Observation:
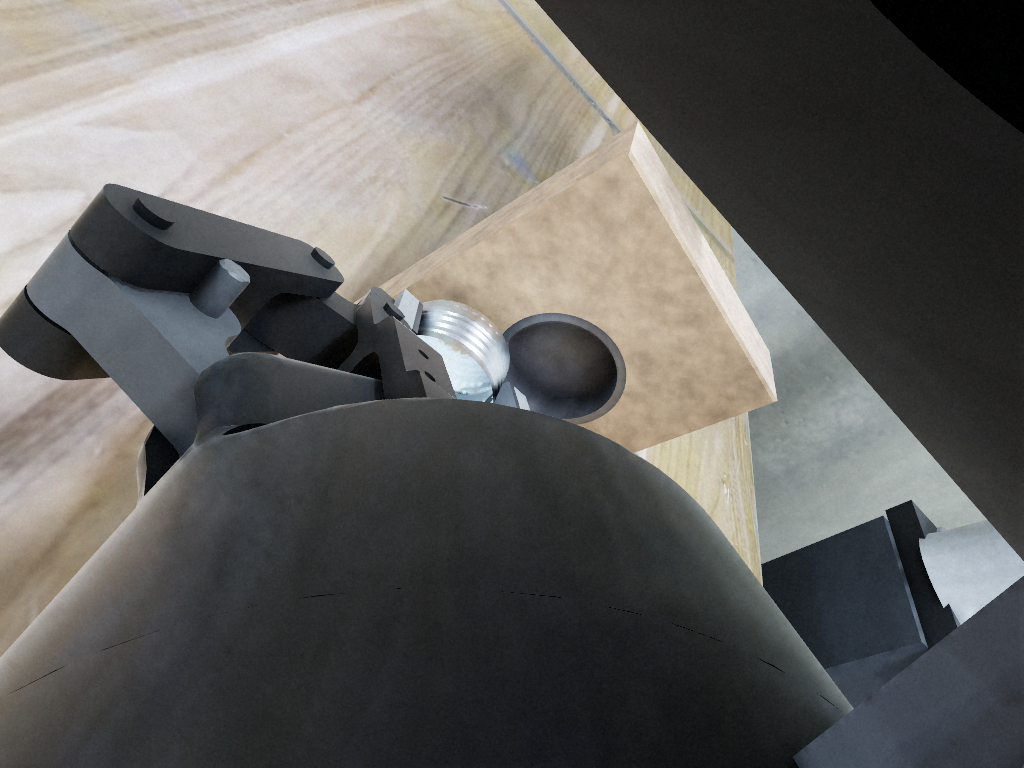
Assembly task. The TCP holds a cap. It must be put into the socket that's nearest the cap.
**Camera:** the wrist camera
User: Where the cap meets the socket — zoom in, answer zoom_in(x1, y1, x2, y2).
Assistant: zoom_in(250, 150, 790, 690)
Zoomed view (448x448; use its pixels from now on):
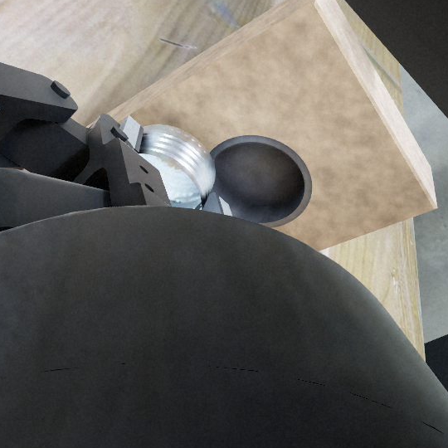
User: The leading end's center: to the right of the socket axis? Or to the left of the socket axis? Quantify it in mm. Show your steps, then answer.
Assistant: Leading end at (169, 164), socket at (255, 184)
Gap along the axis ≈ 7.3 mm
Pushed straight in, it lands at (175, 154)
Its miss has a component of 85.7 px left
Scale that way ≈ 2.67 px/mm
Offset = 85.7 / 2.67 = 32.1 mm
=> 32.1 mm left
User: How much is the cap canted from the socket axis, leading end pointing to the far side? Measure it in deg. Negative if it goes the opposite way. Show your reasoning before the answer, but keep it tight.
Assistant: If it were straight, the cap would be seen about 37° from end-on
It's seen about 42° from end-on
Its tail end leans 42 - 37 = 5° to the far side, so its leading end points to the near side
=> -5
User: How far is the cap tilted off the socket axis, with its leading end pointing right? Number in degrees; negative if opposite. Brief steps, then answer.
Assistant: Leading end at (169, 164)
10 mm back along its center line: (160, 181)
If it were straight, that would be at (161, 179)
The difference has a component of 0.4 px left
At about 2.87 px/mm, that's 0.4 / 2.87 = 0.1 mm
Its tail end leans asin(0.1 / 10) = 1° that way, so its leading end points right
=> 1
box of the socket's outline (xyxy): [208, 141, 304, 223]
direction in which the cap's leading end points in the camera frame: [0.26, -0.63, 0.73]
